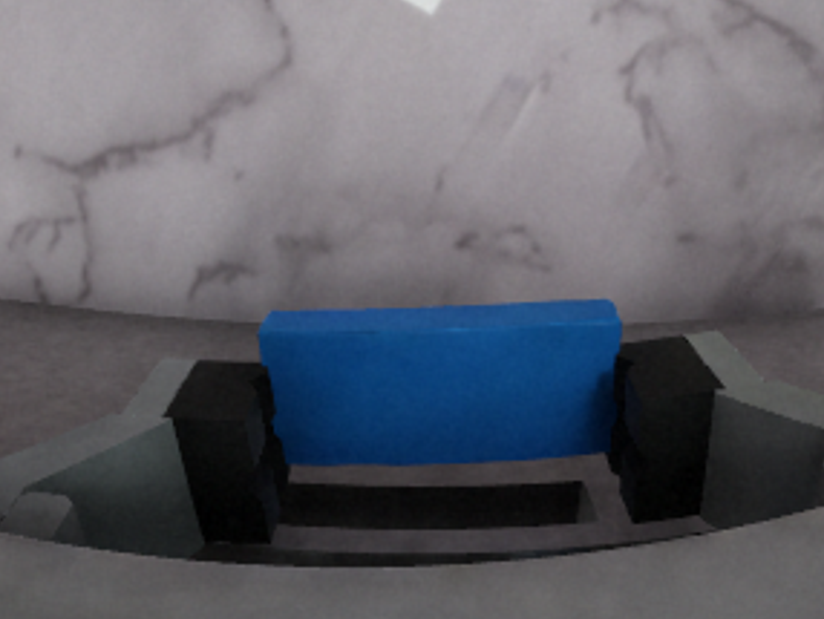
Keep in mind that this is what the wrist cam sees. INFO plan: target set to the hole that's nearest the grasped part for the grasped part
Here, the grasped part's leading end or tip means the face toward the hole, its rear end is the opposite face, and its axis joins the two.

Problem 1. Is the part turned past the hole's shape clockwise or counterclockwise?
clockwise
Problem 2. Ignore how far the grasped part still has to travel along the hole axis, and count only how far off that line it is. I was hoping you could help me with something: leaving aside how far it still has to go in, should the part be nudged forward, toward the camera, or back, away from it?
back
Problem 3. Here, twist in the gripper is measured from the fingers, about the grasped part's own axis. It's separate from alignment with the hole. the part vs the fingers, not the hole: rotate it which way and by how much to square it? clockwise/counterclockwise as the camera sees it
counterclockwise, 2°
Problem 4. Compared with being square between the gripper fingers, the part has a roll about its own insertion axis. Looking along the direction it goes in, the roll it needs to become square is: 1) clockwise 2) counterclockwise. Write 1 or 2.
2
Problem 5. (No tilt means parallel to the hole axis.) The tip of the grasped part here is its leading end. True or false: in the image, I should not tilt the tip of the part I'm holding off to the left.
False
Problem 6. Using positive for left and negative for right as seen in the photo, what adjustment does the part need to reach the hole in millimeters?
+2 mm
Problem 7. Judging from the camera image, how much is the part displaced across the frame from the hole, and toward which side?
2 mm toward the right
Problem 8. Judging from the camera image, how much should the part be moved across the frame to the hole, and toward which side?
2 mm toward the left
